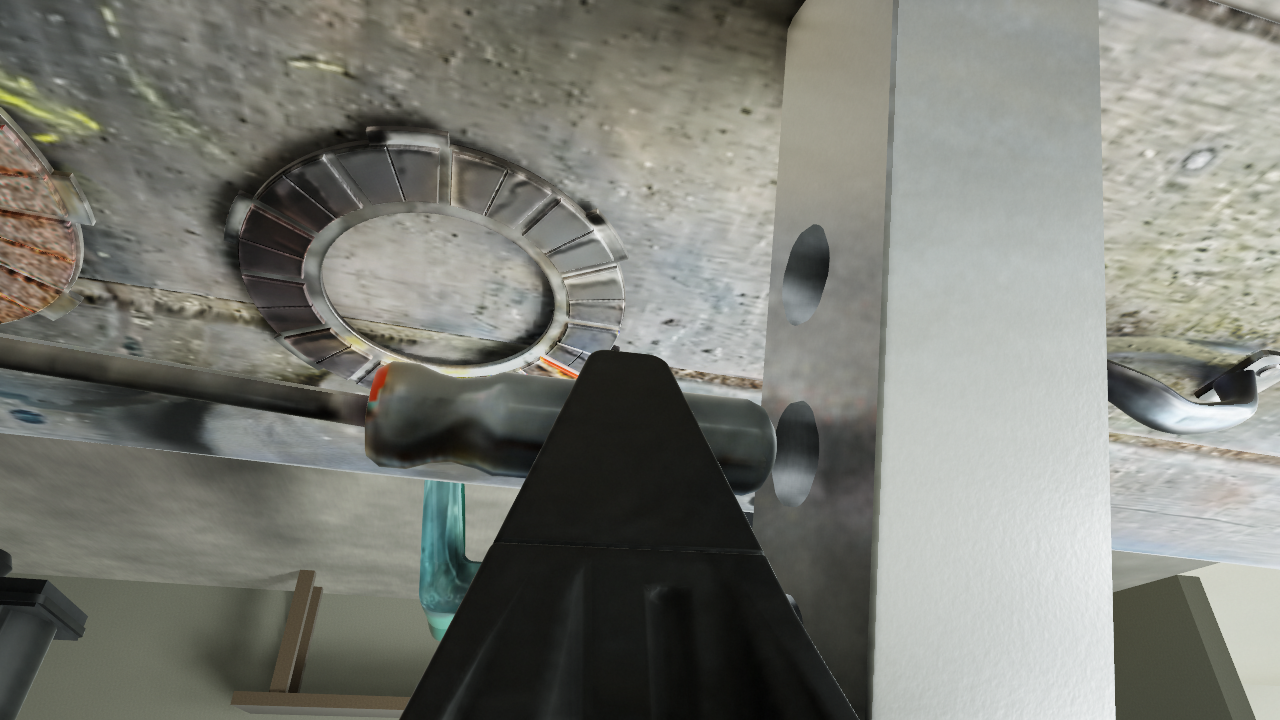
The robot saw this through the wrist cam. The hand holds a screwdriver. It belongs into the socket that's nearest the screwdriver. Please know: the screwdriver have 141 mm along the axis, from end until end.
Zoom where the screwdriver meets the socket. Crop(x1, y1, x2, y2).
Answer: crop(350, 180, 890, 720)
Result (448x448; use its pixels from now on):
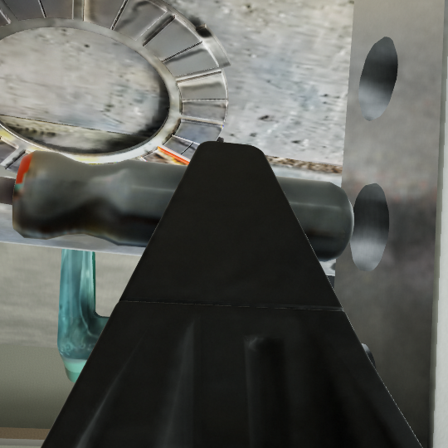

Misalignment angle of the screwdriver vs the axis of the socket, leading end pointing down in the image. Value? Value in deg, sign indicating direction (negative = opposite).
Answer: 0

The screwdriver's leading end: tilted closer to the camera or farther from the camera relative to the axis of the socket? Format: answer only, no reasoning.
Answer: closer

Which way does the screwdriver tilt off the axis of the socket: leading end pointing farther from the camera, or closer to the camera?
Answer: closer

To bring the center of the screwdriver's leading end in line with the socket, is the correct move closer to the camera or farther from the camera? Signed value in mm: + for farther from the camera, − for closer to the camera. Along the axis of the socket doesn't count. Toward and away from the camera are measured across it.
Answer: -3.8

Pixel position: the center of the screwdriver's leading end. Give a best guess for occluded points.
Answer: (344, 225)

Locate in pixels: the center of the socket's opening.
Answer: (367, 226)

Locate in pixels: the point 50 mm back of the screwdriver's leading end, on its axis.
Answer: (63, 189)

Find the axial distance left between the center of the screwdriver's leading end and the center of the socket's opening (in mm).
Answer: 2.7 mm

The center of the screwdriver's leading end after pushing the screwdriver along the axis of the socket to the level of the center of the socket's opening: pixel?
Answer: (358, 226)

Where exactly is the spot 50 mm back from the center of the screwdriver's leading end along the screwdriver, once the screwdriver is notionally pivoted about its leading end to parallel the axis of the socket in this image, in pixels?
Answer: (63, 189)
